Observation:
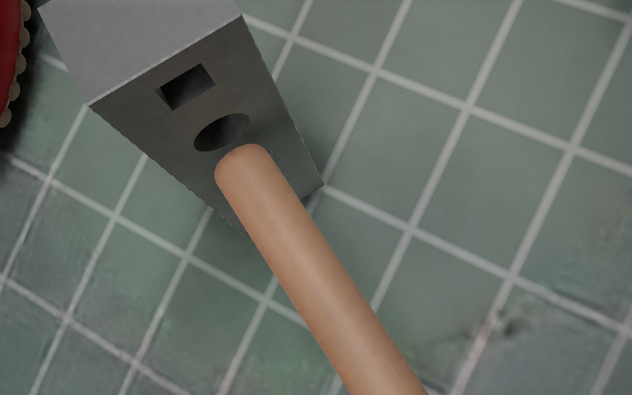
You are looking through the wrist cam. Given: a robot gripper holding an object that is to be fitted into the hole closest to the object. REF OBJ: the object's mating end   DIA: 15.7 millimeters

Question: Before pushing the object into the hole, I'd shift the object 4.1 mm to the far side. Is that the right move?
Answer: No. That move goes the wrong way. Tilt the object's rear end 3 degrees left, pivoting on its leading end. Shift the object 4.1 mm to the near side. Then guide it straight in.
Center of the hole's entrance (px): [222, 132]
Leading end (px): [235, 156]
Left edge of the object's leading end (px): [212, 170]
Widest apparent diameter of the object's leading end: 53 px
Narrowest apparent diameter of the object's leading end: 20 px
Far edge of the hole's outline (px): [228, 144]
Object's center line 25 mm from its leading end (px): [284, 233]
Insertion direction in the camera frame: [-0.49, -0.82, 0.29]
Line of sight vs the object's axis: 68 degrees
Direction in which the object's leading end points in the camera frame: [-0.54, -0.80, 0.27]
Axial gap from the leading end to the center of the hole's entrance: 5.9 mm
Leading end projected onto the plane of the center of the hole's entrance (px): [225, 138]
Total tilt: 3 degrees
